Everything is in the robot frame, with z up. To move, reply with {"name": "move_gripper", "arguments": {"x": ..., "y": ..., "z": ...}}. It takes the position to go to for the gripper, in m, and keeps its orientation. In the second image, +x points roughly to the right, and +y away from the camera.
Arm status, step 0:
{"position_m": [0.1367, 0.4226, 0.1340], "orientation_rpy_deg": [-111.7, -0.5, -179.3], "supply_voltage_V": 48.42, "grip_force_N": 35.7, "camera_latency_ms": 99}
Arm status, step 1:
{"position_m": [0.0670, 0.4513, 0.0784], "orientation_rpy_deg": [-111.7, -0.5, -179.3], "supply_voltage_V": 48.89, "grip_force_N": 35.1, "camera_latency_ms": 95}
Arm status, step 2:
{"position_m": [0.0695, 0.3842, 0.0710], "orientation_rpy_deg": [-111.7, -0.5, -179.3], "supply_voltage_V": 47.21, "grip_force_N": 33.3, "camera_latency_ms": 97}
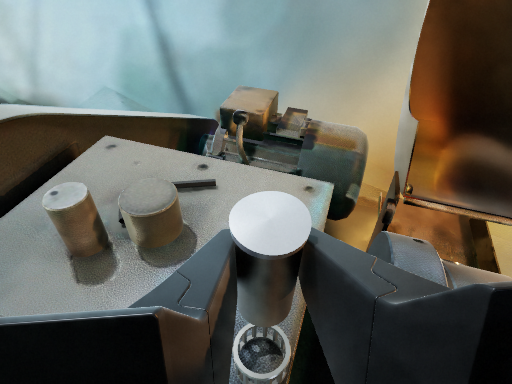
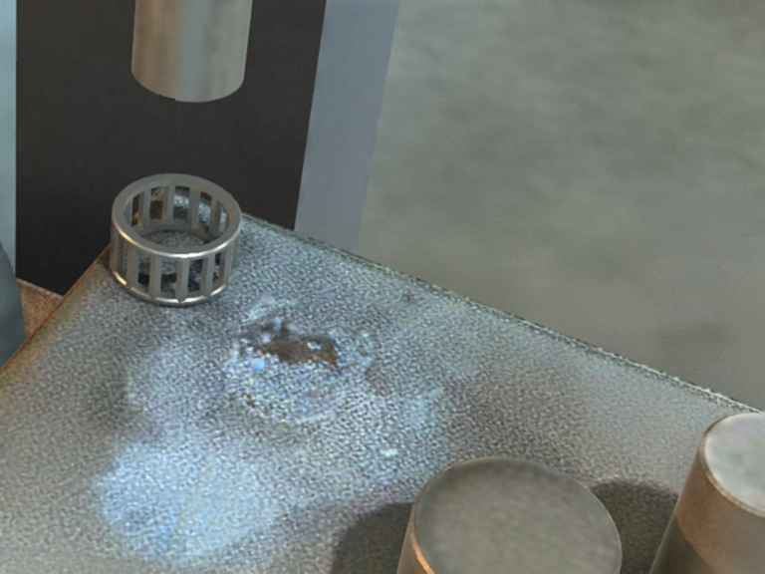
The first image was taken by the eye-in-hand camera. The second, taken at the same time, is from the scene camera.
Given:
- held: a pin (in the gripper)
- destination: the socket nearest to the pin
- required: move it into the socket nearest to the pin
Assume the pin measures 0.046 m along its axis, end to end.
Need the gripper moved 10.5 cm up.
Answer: {"name": "move_gripper", "arguments": {"x": 0.0695, "y": 0.3842, "z": 0.1760}}
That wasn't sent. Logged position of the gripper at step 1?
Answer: [0.0670, 0.4513, 0.0784]
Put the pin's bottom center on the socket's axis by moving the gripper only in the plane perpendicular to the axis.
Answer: {"name": "move_gripper", "arguments": {"x": 0.0697, "y": 0.3864, "z": 0.0710}}
